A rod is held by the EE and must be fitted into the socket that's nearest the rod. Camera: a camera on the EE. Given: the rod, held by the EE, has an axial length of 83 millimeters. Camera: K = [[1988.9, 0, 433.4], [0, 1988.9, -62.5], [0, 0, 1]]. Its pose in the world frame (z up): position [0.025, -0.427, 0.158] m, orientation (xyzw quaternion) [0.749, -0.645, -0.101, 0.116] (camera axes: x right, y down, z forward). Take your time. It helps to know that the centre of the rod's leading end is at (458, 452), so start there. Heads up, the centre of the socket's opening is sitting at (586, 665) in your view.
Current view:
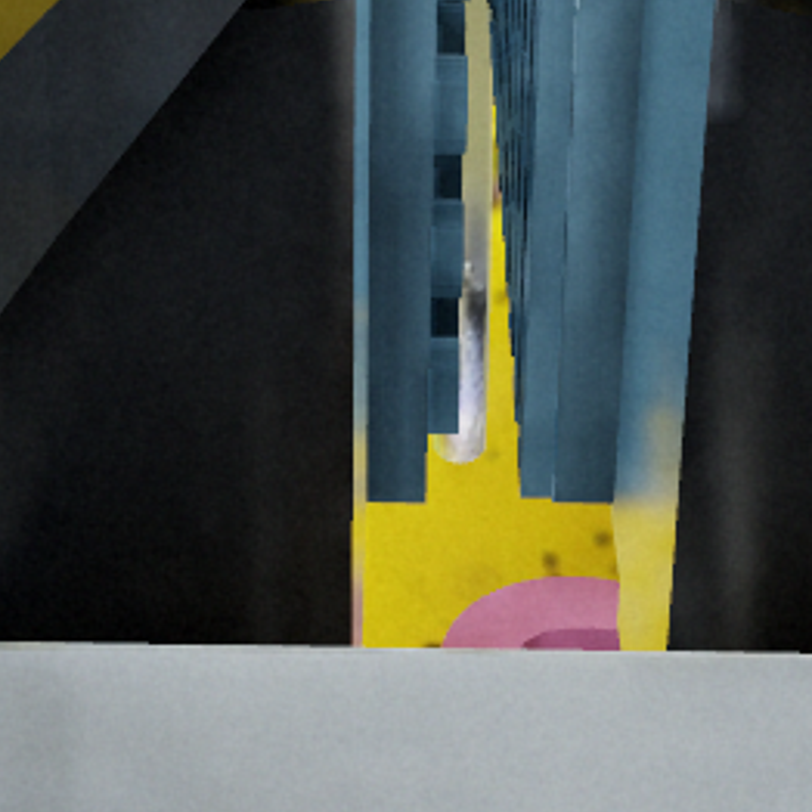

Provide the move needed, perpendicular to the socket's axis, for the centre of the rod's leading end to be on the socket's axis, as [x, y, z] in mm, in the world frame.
[1.0, -8.6, 4.4]

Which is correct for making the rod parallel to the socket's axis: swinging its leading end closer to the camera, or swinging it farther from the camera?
farther

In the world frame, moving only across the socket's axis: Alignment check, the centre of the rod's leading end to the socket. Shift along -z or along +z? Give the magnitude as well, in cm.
0.44 cm +z

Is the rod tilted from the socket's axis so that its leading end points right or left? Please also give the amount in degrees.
1° right

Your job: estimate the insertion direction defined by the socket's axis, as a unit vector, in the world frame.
[-0.99, -0.11, 0.00]

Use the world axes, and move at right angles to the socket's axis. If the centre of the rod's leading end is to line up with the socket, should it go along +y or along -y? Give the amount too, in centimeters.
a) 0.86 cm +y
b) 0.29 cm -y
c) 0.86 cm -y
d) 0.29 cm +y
c

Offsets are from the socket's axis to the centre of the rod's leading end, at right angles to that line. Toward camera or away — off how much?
3.7 mm away from the camera.

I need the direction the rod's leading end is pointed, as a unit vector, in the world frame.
[-0.99, -0.12, 0.05]
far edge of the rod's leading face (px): (460, 439)
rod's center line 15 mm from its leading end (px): (466, 236)
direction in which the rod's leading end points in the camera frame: [-0.03, 0.97, 0.26]
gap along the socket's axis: 1.26 cm
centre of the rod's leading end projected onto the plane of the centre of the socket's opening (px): (450, 617)
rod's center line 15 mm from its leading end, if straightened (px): (468, 241)
